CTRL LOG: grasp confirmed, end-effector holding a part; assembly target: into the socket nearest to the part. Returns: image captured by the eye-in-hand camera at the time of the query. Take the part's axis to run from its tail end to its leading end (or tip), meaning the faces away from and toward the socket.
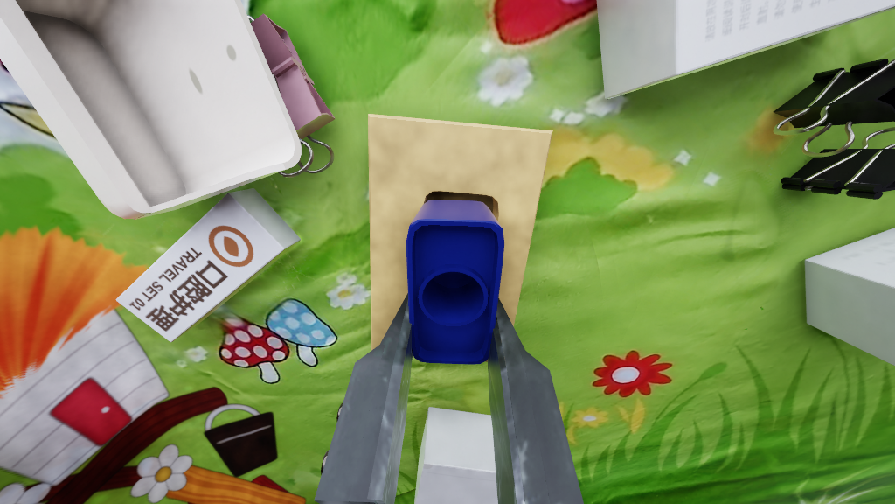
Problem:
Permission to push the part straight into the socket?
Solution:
Not yet. Tilt the part's tail end 5 degrees nearer to the camera, pivoting on its leading end. Roll it 3 degrees clockwise, as seen from its tail end. Then guide it straight in.
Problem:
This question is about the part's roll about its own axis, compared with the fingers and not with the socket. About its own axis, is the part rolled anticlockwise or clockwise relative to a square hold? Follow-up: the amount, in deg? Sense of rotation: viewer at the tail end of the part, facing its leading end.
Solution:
Anticlockwise, 1 degree
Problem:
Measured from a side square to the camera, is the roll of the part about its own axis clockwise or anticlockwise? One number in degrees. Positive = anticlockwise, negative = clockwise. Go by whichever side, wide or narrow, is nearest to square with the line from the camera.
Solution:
-2
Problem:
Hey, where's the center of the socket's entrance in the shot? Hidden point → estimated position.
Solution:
(455, 260)
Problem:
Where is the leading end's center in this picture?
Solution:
(453, 261)
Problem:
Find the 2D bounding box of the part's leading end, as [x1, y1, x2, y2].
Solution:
[420, 198, 491, 314]
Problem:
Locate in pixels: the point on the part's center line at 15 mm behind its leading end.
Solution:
(453, 283)
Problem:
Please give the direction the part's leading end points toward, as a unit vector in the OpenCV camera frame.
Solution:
[0.02, -0.42, 0.91]
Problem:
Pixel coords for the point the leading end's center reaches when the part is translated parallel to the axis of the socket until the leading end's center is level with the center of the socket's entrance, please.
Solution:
(453, 260)
